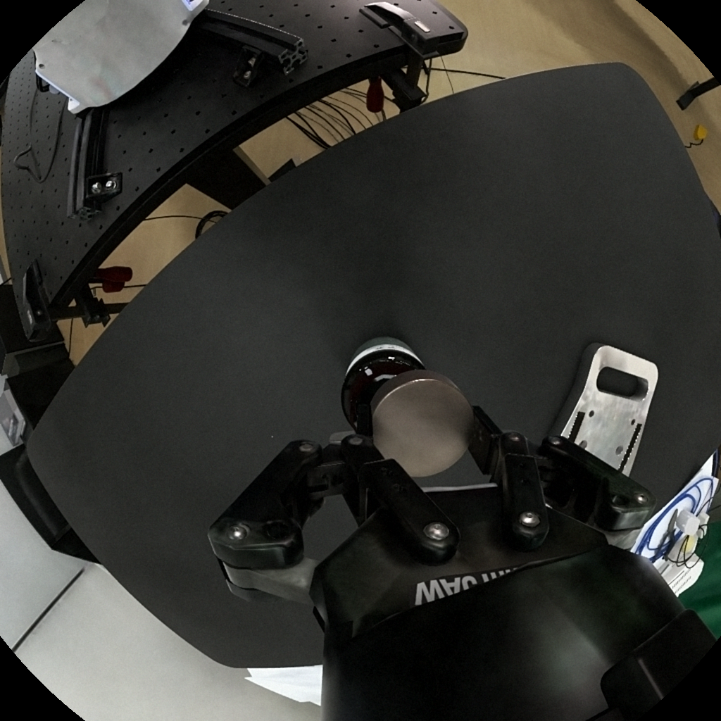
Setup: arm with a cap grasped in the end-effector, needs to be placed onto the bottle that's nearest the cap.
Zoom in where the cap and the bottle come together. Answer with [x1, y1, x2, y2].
[300, 260, 520, 480]
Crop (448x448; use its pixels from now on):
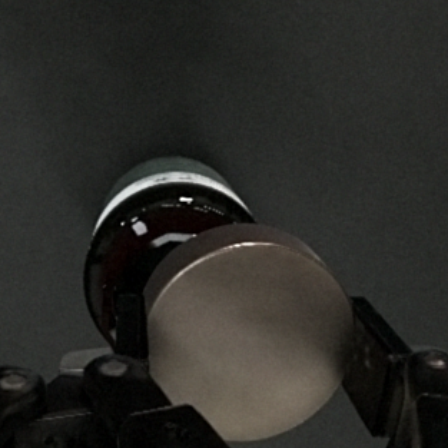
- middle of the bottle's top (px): (184, 314)
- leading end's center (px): (238, 320)
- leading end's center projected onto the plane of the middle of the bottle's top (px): (233, 306)
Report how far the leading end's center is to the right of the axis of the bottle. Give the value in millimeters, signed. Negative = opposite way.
13.9
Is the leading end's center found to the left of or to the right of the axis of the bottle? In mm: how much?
13.9 mm right
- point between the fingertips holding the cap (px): (238, 327)
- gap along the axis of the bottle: 11.1 mm
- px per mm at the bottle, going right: 3.5
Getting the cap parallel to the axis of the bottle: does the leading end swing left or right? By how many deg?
1 deg right
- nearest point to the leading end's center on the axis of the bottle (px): (187, 329)
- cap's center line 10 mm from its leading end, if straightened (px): (243, 335)
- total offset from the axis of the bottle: 14.0 mm
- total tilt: 3 deg
